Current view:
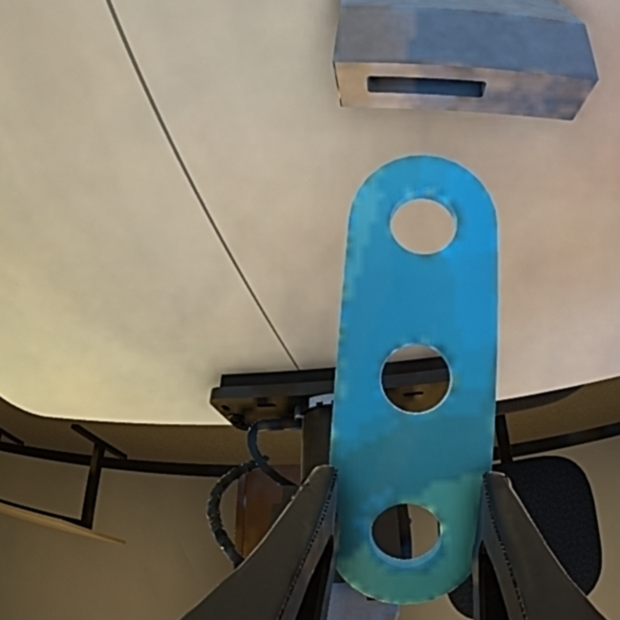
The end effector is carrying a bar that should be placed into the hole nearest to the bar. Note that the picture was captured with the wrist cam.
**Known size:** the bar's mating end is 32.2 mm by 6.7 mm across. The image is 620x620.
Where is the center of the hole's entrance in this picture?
(426, 86)
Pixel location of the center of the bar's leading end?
(425, 159)
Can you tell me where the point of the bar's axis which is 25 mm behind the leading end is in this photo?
(421, 257)
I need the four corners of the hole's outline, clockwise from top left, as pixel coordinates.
(366, 75), (487, 81), (482, 97), (367, 92)
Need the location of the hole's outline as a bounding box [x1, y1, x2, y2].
[366, 75, 487, 97]
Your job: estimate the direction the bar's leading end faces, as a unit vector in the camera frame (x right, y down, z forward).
[0.06, -0.95, 0.30]
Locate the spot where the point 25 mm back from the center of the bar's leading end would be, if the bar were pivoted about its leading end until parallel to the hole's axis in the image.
(423, 257)
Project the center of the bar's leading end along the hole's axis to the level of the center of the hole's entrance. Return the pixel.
(425, 75)
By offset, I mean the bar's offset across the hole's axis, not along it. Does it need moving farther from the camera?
Yes.
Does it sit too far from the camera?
No.
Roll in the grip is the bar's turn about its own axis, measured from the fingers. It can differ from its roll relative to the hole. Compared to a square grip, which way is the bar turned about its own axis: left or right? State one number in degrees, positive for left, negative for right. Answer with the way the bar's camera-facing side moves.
-1
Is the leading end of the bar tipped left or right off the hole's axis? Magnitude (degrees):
1° right
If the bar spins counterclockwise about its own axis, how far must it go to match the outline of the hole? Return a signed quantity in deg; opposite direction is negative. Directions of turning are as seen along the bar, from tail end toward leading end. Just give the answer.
-1
